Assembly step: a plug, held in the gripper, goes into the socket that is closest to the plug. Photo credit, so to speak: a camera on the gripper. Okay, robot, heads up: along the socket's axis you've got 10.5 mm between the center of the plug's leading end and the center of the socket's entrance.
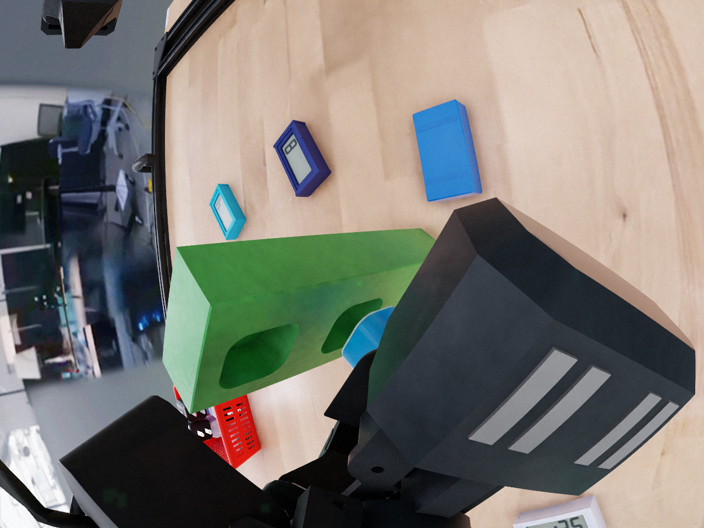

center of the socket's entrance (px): [352, 326]
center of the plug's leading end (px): [366, 328]
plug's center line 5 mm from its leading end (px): [373, 335]
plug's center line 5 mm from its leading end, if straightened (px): [373, 335]
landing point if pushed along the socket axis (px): [352, 314]
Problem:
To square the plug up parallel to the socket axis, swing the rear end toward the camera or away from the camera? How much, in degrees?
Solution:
toward, 1 degree
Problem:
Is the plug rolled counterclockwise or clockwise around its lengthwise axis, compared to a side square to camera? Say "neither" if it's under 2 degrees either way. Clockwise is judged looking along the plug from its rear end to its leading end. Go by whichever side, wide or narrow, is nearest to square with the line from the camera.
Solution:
counterclockwise
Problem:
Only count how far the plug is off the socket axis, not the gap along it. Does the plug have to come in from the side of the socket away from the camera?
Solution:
No
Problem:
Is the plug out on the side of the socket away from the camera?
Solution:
No
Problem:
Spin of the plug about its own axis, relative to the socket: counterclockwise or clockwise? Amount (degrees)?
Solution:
clockwise, 2 degrees
